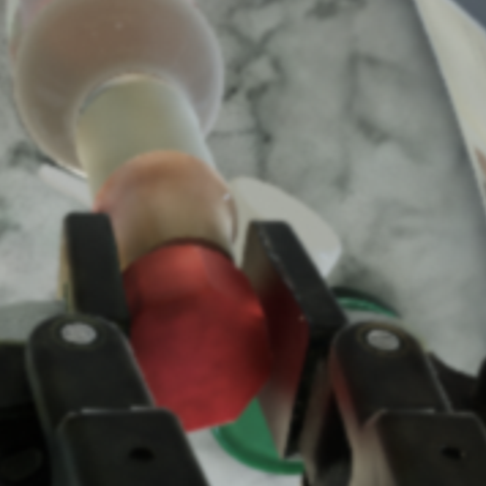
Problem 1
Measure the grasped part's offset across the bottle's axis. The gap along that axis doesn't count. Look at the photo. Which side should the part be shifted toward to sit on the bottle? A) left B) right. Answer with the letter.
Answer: B
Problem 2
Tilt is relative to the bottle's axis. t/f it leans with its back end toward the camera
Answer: true
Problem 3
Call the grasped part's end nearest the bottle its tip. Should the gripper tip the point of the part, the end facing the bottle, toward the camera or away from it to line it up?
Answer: Toward the camera
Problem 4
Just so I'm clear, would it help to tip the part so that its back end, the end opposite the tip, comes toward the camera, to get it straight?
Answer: No
